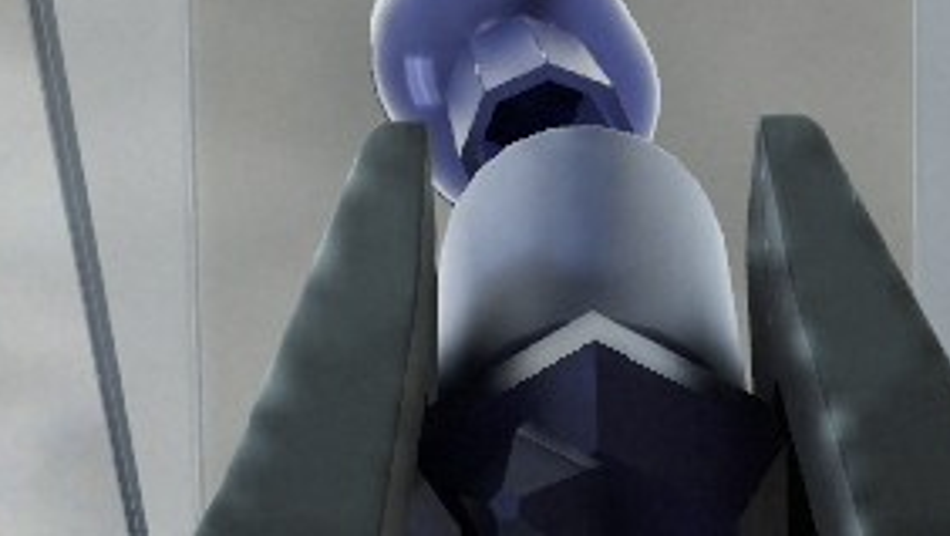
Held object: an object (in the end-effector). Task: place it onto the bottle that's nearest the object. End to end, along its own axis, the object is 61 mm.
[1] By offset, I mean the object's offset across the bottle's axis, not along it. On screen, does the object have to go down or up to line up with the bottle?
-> Up
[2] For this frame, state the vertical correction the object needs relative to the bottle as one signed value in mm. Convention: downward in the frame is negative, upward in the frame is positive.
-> +2 mm
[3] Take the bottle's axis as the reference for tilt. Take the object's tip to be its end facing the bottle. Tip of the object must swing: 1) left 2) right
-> 1
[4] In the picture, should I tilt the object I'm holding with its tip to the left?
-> Yes
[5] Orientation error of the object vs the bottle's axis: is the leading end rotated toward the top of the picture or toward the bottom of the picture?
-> up
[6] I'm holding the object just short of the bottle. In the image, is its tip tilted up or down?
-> Up
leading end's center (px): [583, 259]
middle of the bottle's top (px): [550, 153]
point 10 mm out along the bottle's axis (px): [558, 174]
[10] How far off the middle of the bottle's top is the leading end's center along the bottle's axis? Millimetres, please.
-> Can't tell exactly when looking along the axis: probably 31 to 53 mm. A look from the side would help.
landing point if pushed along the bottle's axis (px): [550, 174]
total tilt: 7°
